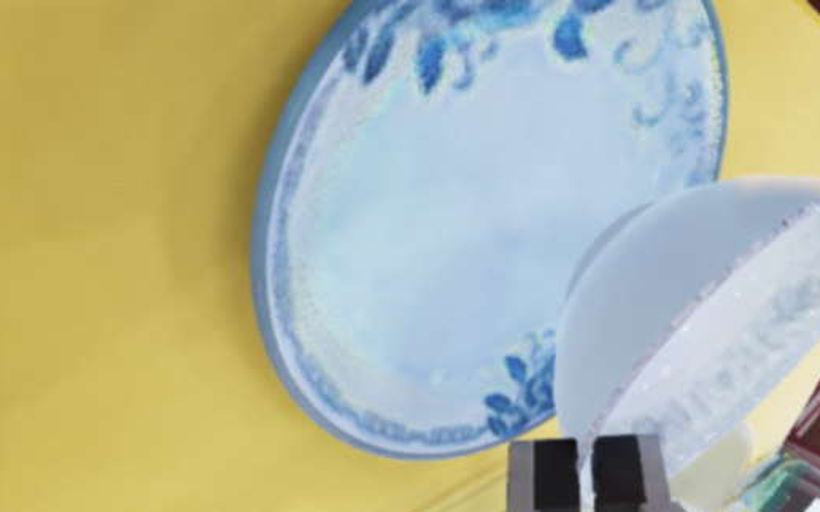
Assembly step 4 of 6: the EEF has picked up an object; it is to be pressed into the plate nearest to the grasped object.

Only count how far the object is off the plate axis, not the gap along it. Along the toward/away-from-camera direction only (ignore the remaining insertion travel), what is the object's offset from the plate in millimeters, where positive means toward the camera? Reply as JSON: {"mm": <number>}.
{"mm": -10}

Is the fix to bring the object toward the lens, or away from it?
Toward the lens, 10 mm.

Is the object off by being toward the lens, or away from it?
Away from the lens, 10 mm.

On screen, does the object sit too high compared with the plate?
Yes

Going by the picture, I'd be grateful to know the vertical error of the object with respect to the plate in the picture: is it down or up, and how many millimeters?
Up, 9 mm

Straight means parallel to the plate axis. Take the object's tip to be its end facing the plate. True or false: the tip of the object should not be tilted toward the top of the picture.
True

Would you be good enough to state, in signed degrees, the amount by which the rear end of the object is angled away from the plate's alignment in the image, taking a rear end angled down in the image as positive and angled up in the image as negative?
+7.2°
